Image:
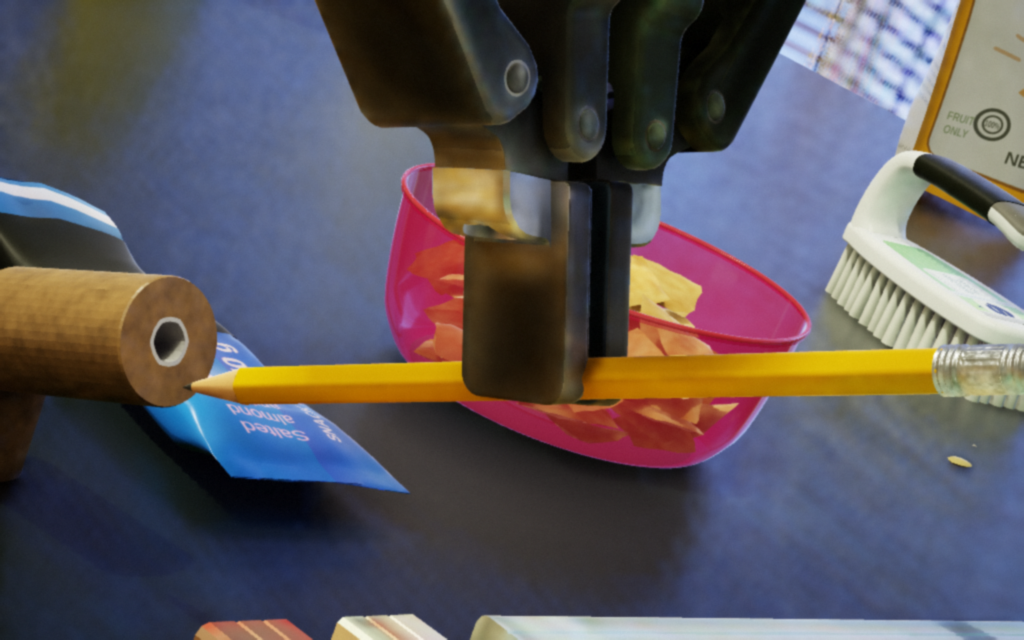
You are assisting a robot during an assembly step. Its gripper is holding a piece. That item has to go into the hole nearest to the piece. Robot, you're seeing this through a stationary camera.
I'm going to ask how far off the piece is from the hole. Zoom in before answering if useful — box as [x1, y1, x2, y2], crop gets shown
[70, 240, 340, 510]
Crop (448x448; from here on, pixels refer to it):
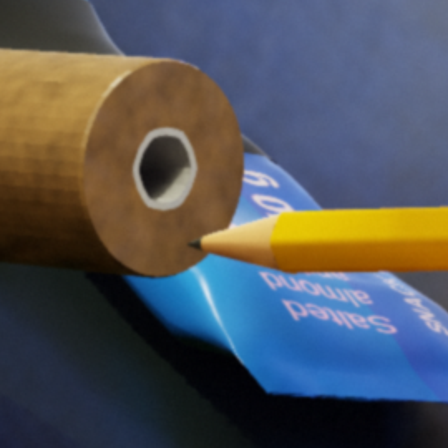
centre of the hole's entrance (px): (165, 168)
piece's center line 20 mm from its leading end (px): (313, 241)
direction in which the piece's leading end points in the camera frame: [-0.76, 0.03, 0.64]
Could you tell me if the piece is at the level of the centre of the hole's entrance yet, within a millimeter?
no
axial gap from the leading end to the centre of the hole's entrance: 9 mm
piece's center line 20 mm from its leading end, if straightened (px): (312, 256)
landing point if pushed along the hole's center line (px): (135, 239)
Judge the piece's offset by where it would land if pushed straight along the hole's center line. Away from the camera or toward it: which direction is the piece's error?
Toward the camera.
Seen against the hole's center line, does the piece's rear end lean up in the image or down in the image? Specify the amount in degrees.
up, 5°
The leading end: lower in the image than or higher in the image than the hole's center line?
lower
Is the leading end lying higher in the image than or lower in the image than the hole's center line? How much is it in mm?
lower, 8 mm
